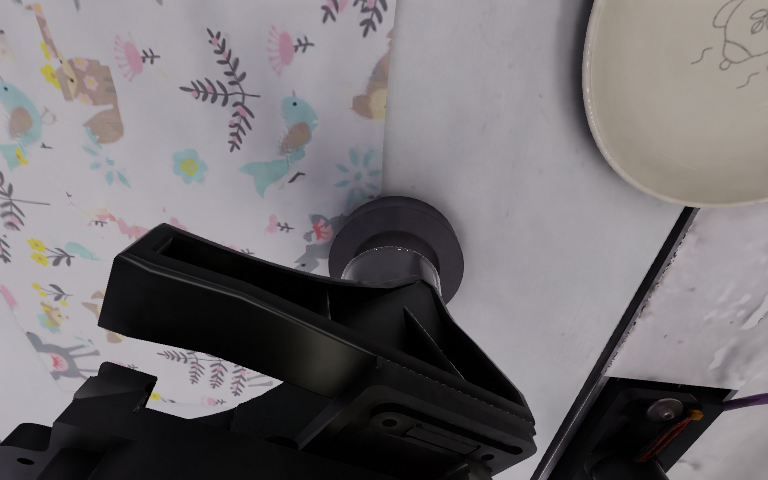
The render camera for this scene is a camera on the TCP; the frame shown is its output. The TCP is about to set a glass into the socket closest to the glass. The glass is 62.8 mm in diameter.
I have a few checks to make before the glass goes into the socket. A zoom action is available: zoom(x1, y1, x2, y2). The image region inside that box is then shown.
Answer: zoom(280, 160, 490, 370)
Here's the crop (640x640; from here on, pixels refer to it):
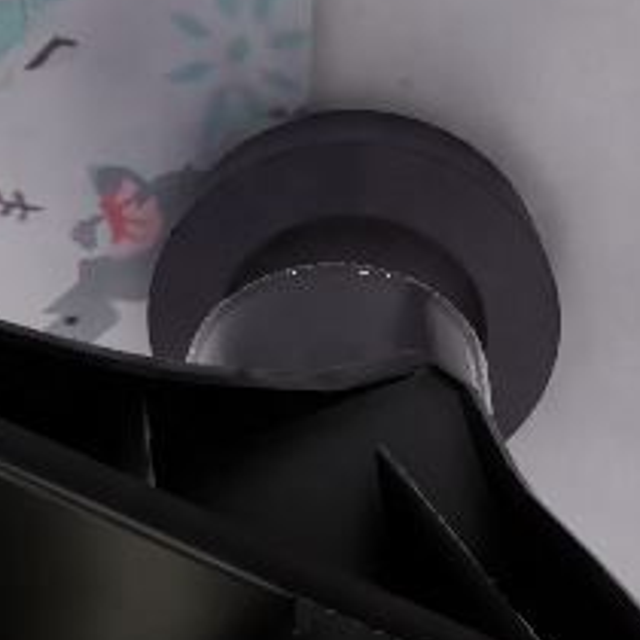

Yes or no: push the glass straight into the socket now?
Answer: No. Swing the glass's back end 2° left and 7° to the near side, pivoting on its leading end. Shift the glass 3.0 mm right and 7.5 mm to the far side. Then slide it straight in.

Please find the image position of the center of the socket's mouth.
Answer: (351, 337)

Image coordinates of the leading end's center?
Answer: (335, 385)

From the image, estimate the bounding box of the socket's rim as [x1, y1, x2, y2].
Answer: [217, 214, 487, 446]

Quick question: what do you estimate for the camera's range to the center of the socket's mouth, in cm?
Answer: 22.2 cm

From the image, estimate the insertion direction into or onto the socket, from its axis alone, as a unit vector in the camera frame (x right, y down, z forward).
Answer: [0.06, -0.43, 0.90]

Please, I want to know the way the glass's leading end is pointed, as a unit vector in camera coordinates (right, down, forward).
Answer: [0.02, -0.54, 0.84]

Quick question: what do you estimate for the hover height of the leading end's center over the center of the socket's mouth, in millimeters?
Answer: 31.5 mm
